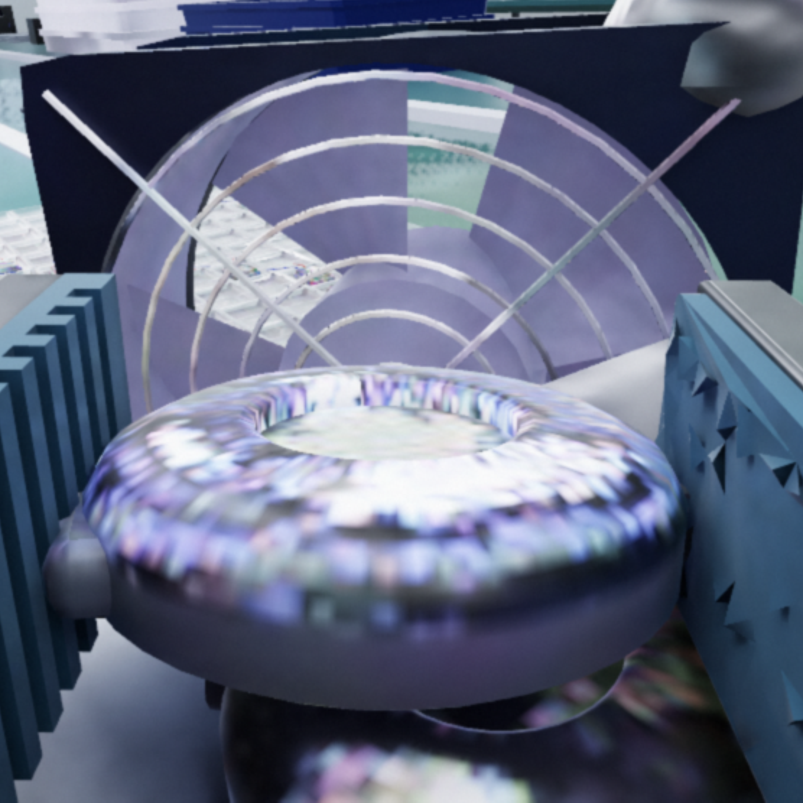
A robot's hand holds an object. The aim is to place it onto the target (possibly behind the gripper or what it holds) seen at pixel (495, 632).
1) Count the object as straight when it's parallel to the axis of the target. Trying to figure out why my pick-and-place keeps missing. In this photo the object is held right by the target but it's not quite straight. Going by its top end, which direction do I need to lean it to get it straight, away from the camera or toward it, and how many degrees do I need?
Toward the camera, 9°

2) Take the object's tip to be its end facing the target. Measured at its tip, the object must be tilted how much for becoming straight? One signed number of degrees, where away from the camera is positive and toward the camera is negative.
+9°

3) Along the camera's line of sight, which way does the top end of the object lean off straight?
Away from the camera

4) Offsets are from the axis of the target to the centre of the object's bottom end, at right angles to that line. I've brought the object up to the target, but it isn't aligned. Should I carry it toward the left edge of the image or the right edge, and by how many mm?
The right edge, 8.6 mm

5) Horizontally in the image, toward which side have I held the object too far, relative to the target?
The left.

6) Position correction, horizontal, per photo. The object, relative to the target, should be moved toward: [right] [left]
Right

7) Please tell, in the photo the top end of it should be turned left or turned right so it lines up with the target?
left

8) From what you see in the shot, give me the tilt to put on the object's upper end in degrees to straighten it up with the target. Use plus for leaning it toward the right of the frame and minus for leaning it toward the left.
-4°

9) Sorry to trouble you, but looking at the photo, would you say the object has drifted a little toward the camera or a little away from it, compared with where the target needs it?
away

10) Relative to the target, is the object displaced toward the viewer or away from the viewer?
Away from the viewer
